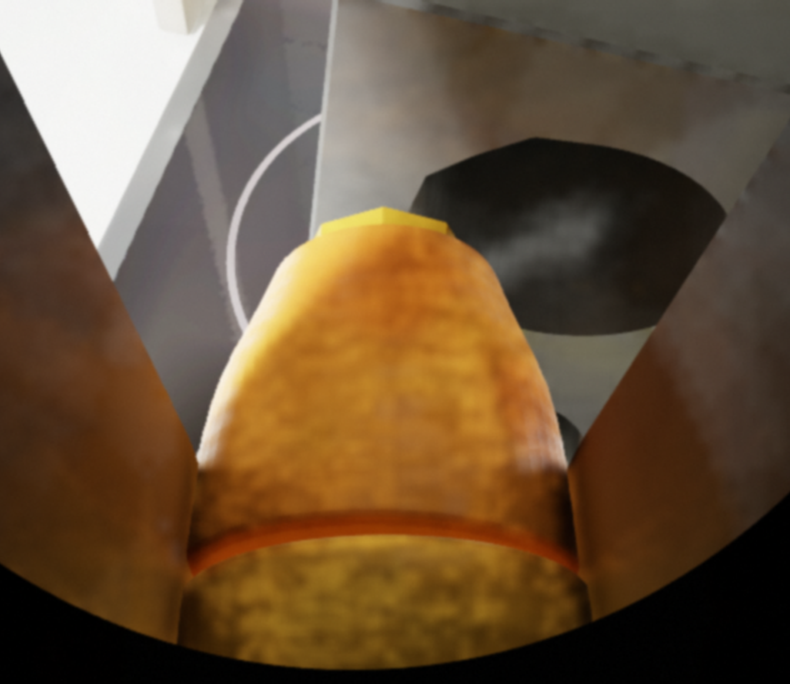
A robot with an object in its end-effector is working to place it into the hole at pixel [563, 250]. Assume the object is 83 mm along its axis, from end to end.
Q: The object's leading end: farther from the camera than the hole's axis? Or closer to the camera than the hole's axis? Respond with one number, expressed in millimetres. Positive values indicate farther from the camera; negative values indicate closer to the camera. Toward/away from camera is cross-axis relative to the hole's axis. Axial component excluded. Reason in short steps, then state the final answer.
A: Leading end at [385, 259], hole at [563, 250]
Gap along the axis ≈ 7.0 mm
Pushed straight in, it lands at [395, 209]
Its miss has a component of 15.9 px closer to the camera
Scale that way ≈ 5.08 px/mm
Offset = 15.9 / 5.08 = 3.1 mm
Answer: -3.1
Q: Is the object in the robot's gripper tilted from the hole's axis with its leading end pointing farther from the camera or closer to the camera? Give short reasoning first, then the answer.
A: If it were straight, the object would be seen about 56° from end-on
It's seen about 53° from end-on
Its back end leans 56 - 53 = 3° closer to the camera, so its leading end points farther from the camera
Answer: Farther
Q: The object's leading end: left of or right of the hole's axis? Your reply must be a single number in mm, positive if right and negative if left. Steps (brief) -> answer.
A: Leading end at [385, 259], hole at [563, 250]
Gap along the axis ≈ 7.0 mm
Pushed straight in, it lands at [395, 209]
Its miss has a component of 172.1 px left
Scale that way ≈ 8.57 px/mm
Offset = 172.1 / 8.57 = 20.1 mm
Answer: -20.1
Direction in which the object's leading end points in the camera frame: [0.01, -0.85, 0.53]
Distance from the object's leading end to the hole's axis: 20.3 mm
